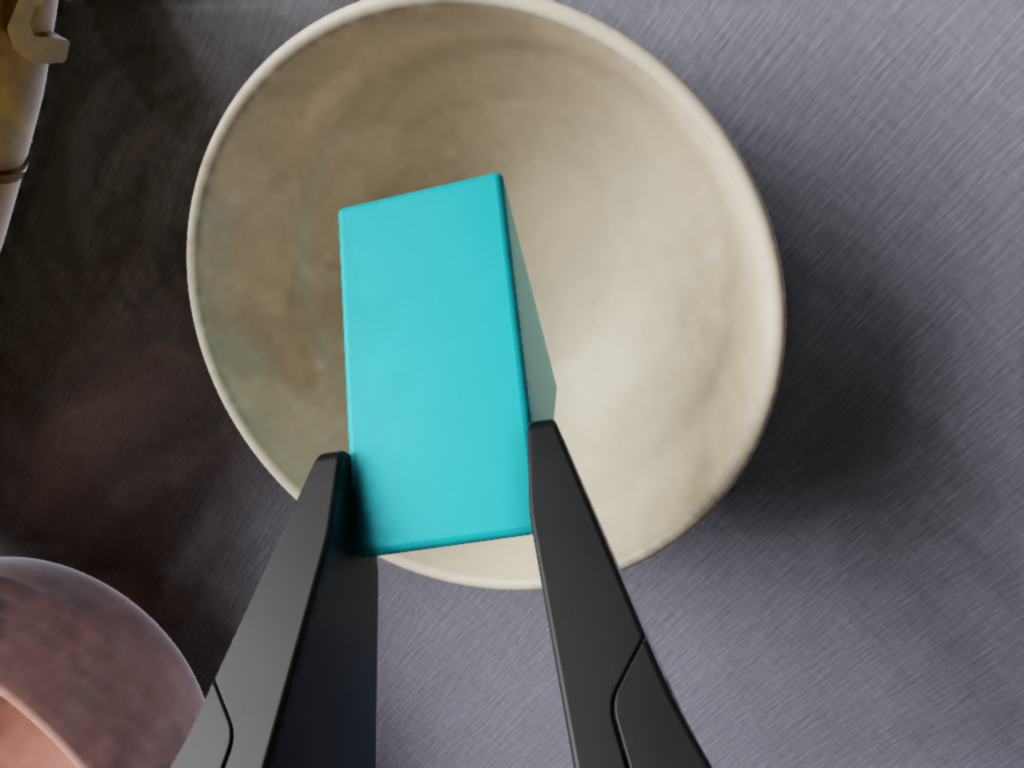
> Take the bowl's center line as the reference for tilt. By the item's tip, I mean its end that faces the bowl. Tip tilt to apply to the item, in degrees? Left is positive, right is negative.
-10°

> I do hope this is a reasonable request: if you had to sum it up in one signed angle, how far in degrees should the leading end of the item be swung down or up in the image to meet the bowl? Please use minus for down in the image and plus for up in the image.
-5°

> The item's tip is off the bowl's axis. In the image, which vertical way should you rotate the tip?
Down

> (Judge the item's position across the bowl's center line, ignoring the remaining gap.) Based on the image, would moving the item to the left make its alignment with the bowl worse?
No

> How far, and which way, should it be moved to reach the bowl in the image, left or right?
2.8 mm left

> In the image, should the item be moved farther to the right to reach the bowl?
No

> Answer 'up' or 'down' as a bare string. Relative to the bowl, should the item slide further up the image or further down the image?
down
